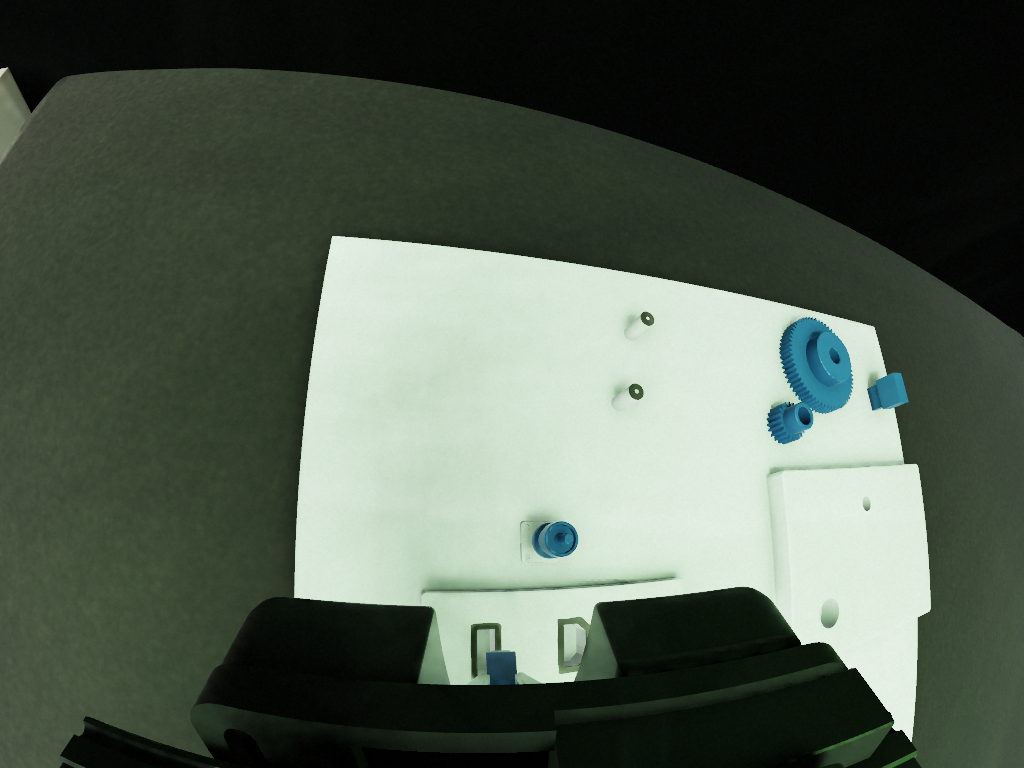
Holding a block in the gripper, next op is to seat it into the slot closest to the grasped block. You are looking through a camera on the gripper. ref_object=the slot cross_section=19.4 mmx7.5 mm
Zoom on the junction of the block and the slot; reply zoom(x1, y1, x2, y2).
zoom(430, 590, 560, 720)
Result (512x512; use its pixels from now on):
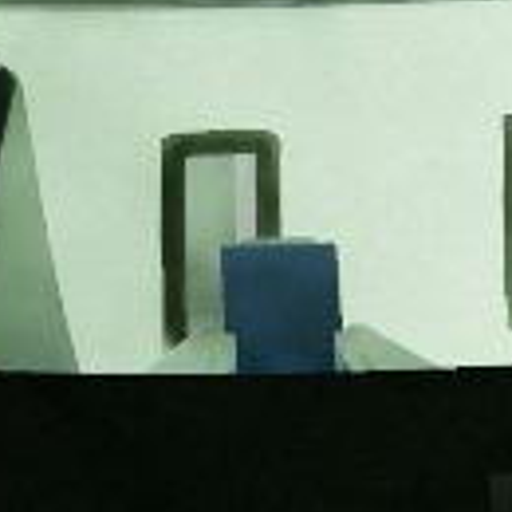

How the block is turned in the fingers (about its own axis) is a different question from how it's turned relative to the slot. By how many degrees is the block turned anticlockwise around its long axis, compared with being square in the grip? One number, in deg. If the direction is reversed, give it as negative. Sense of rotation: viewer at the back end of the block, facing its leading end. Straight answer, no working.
1

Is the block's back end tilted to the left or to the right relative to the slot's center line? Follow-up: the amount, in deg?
12 degrees left

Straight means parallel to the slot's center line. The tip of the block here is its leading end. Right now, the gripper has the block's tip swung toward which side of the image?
Right

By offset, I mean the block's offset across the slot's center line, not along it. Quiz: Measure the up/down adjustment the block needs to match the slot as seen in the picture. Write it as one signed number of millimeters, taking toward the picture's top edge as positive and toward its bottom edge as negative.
+3.9 mm

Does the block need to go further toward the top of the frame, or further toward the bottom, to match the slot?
Further toward the top

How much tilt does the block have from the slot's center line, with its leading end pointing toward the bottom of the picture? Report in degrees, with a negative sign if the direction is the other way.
0

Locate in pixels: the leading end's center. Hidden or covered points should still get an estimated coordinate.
x=279, y=336

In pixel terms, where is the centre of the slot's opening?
x=222, y=247

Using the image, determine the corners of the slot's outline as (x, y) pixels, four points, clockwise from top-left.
x=184, y=156, x=258, y=153, x=260, y=336, x=186, y=340

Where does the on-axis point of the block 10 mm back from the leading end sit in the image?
x=282, y=363

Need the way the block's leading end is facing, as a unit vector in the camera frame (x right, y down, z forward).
[-0.04, 0.33, 0.94]

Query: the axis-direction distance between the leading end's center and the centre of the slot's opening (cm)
2.41

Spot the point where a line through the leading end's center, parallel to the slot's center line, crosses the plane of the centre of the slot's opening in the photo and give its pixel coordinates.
x=222, y=284

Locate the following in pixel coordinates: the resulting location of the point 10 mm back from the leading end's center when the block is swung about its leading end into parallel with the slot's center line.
x=308, y=361

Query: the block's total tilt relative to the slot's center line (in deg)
12

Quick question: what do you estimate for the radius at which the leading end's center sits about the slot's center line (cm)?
0.39
